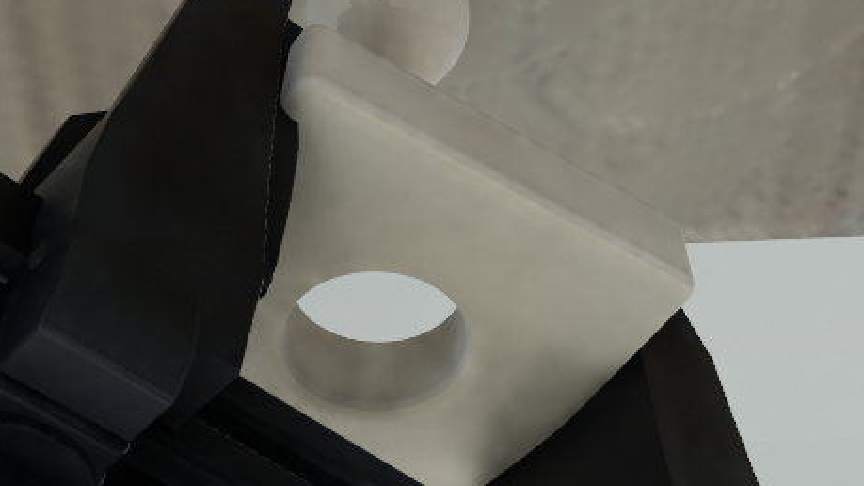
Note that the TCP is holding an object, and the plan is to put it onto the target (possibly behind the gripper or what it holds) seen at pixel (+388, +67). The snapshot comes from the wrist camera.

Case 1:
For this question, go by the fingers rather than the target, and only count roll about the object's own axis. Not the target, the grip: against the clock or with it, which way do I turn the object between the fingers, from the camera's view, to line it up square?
with
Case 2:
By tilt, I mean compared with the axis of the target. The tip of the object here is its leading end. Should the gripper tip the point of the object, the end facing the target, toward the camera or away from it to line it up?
Toward the camera
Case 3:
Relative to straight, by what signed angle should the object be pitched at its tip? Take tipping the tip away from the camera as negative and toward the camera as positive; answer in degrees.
+5°
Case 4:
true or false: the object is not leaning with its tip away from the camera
false
